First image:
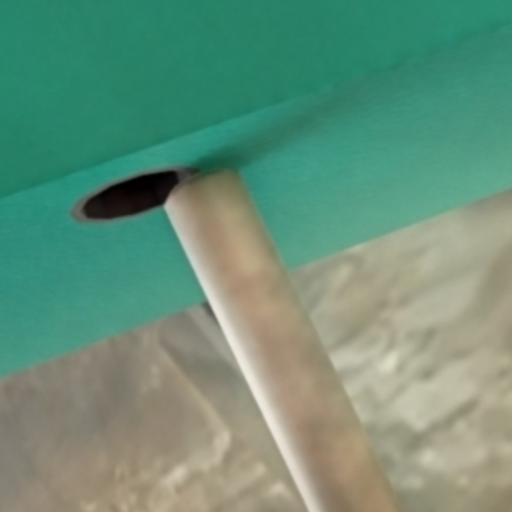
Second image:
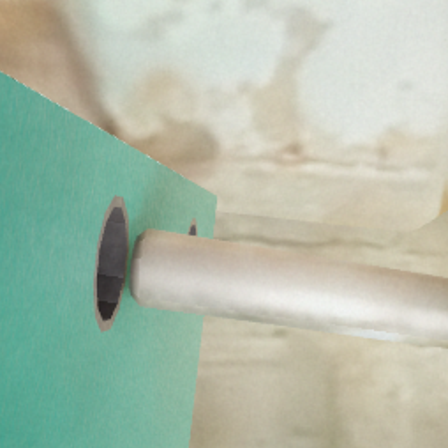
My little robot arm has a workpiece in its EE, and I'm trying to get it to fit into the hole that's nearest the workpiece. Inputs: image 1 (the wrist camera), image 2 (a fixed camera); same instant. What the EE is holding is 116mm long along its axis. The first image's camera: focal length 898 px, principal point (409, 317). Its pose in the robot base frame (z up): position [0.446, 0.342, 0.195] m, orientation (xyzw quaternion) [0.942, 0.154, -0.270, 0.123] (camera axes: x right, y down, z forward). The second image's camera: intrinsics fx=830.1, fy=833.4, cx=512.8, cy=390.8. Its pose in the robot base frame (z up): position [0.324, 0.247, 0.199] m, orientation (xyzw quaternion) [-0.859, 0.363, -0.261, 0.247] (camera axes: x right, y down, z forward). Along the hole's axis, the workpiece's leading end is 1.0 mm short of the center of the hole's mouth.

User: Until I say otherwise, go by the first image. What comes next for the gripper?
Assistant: Tilt the workpiece's rear end 4.4° to the left, pivoting on its leading end. Move the workpiece 7.2 mm to the left. Then push it straight in.
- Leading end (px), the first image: (199, 183)
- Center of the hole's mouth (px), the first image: (138, 195)
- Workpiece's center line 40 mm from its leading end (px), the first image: (344, 484)
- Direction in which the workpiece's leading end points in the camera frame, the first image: [-0.44, -0.89, 0.07]
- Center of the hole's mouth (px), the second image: (112, 264)
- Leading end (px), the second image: (134, 265)
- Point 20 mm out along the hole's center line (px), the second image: (287, 291)
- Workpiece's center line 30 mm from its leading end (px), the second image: (370, 301)
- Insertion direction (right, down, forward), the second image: [-0.96, -0.13, -0.24]
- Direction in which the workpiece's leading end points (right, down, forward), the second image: [-0.94, -0.12, -0.32]
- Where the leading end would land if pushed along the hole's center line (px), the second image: (126, 264)
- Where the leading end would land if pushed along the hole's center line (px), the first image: (196, 175)
